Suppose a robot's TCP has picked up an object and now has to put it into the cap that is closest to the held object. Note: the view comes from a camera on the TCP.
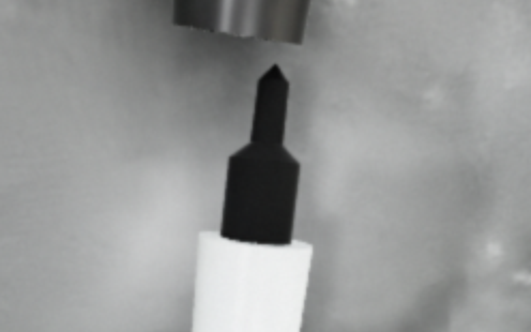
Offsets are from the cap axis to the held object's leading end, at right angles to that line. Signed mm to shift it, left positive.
5.1 mm
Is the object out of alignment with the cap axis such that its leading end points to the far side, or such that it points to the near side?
far side
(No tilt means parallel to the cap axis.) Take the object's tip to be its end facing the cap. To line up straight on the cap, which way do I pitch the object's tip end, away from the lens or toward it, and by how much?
Toward the lens, 9.7°
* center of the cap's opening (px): (237, 35)
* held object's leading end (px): (275, 63)
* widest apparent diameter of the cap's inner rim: 87 px
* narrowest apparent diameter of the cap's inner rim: 1 px
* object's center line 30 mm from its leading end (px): (248, 304)
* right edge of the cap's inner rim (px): (281, 42)
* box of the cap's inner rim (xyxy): [194, 28, 280, 41]
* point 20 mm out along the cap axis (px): (219, 205)
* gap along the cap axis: 2.2 mm
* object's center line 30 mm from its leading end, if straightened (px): (242, 293)
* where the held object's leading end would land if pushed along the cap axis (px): (279, 41)
